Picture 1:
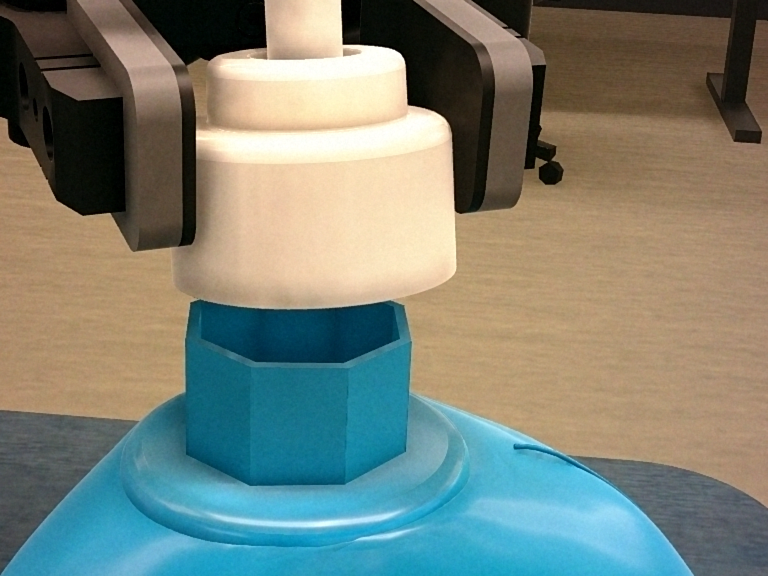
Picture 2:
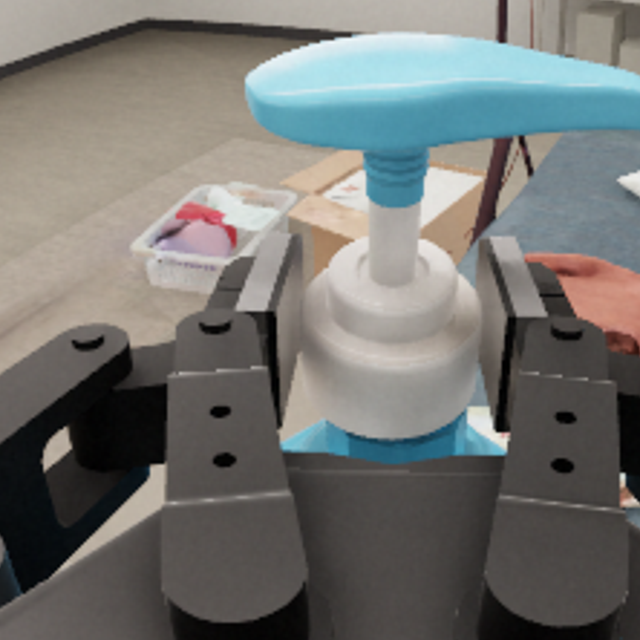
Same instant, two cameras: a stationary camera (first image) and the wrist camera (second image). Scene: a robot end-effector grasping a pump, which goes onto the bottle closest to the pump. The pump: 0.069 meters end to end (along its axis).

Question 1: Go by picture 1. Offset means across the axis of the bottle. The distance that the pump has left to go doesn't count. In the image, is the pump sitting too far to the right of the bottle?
Yes
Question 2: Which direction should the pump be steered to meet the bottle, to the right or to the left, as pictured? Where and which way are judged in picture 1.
It should be steered to the left.
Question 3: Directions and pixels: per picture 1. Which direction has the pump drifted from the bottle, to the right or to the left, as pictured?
It has drifted to the right.
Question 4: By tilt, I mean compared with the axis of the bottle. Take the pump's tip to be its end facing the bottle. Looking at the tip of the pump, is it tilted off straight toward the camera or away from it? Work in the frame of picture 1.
Toward
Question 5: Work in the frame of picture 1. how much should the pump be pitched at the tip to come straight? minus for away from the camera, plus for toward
-7°
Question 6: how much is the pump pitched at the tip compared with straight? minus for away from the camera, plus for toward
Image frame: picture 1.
+7°
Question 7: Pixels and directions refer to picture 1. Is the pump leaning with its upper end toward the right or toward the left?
Its upper end is leaning toward the left.
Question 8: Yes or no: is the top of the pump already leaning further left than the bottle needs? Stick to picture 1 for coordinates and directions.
yes
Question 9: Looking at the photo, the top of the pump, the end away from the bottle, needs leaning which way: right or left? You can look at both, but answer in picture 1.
right
